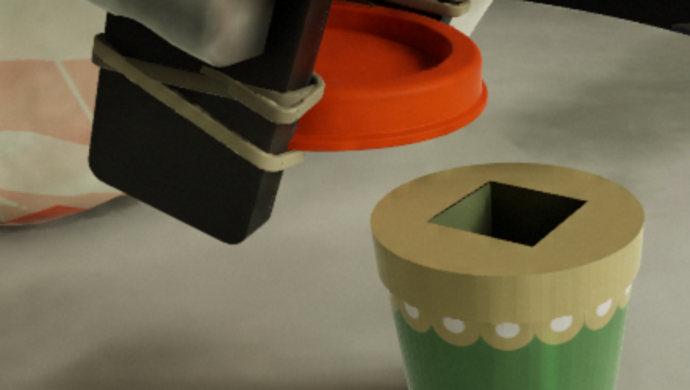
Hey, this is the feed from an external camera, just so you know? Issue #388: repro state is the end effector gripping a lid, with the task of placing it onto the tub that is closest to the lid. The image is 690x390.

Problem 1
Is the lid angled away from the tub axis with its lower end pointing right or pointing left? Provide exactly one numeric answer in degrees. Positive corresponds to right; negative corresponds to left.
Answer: -6
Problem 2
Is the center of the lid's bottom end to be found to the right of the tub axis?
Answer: No
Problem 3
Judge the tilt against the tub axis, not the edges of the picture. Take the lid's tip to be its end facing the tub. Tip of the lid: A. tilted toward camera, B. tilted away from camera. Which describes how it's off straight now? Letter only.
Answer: B
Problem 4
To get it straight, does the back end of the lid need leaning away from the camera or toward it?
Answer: Away from the camera
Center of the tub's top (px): (509, 211)
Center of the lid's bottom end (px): (317, 85)
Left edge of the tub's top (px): (369, 220)
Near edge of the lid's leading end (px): (301, 152)
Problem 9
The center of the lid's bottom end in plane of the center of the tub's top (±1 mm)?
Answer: No
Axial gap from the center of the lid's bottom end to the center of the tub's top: 22.4 mm
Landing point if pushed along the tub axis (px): (335, 218)
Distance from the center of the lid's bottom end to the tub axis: 28.8 mm
